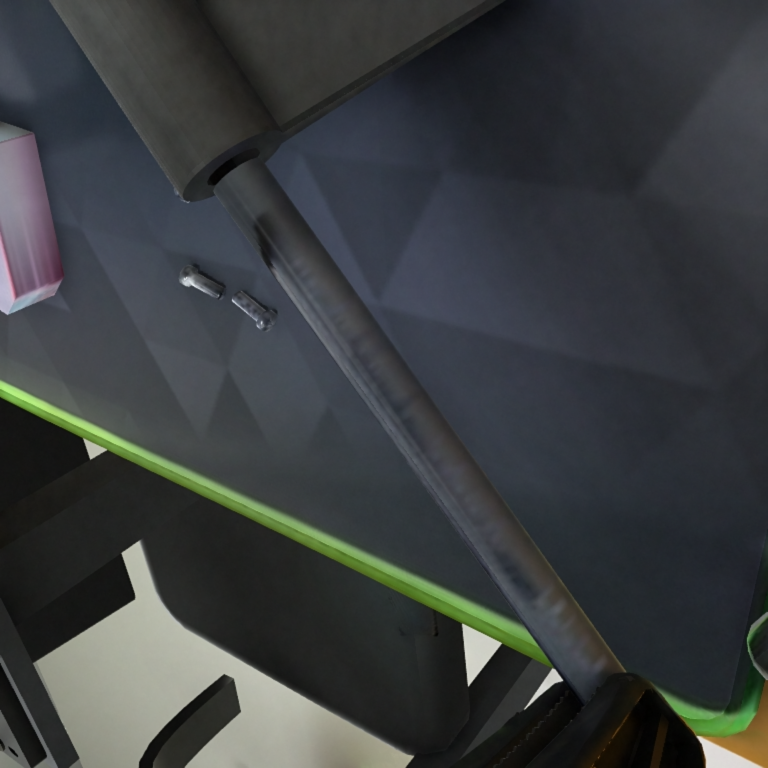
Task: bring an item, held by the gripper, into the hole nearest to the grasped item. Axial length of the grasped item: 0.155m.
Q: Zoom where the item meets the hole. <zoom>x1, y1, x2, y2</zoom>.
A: <zoom>140, 40, 460, 360</zoom>
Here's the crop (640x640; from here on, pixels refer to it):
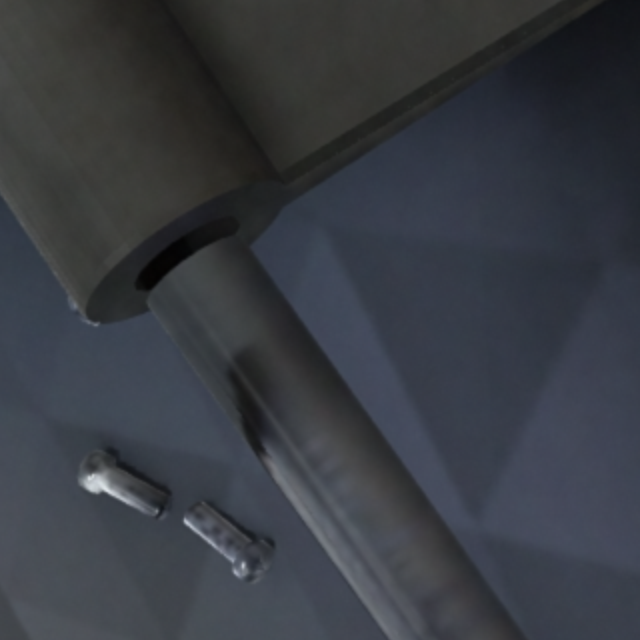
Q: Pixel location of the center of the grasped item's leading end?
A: [194, 271]
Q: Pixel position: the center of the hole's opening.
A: [187, 254]
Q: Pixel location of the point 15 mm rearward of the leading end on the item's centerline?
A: [338, 471]
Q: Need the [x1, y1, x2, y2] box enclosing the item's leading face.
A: [146, 234, 242, 306]
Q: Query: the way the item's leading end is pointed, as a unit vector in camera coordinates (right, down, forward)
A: [-0.58, -0.81, -0.05]
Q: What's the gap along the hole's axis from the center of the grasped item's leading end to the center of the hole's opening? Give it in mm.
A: 2.4 mm
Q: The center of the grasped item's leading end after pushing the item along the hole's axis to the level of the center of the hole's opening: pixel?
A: [173, 238]
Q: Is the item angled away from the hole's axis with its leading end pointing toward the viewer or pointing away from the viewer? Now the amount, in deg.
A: 0 degrees
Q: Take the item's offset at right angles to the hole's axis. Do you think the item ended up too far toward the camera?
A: Yes
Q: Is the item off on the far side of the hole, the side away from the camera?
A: No
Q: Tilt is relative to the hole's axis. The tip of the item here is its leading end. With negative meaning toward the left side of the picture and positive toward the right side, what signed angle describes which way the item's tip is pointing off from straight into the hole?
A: -2°
